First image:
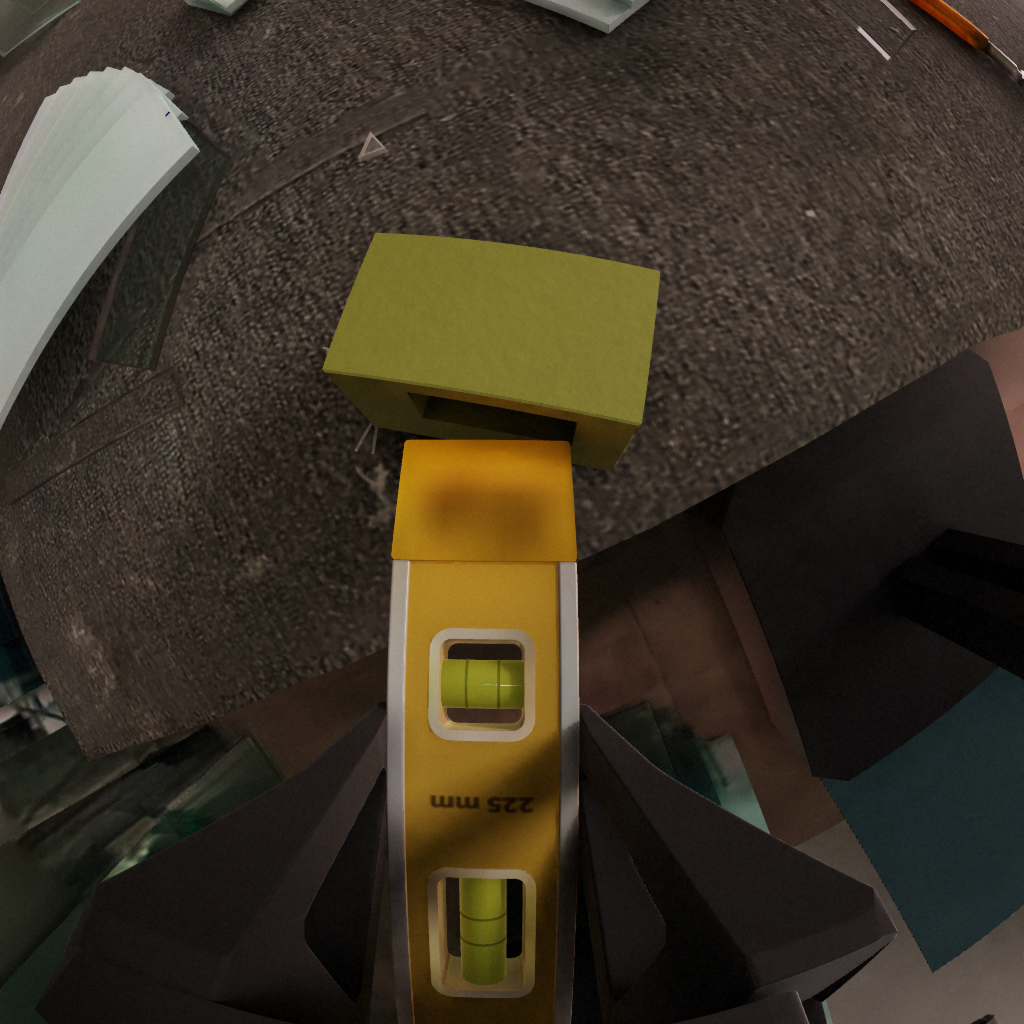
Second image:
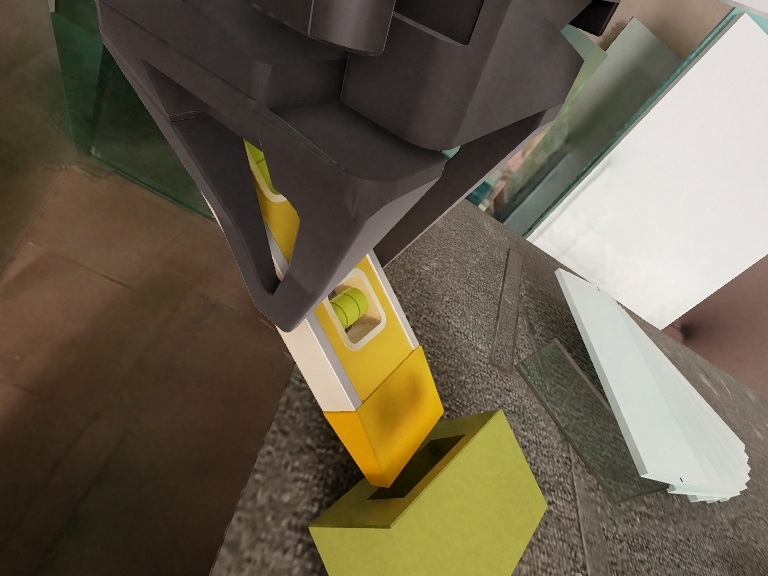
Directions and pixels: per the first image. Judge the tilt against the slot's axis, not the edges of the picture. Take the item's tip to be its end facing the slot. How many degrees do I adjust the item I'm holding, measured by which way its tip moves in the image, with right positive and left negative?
11°

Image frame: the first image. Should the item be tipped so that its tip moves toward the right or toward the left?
Its tip should move toward the right.

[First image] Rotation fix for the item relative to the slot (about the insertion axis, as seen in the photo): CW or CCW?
CCW

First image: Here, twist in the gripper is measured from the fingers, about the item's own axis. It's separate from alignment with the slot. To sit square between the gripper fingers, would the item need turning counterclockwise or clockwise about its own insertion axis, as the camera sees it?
Clockwise

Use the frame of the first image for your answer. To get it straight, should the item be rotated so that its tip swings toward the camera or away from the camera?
Toward the camera
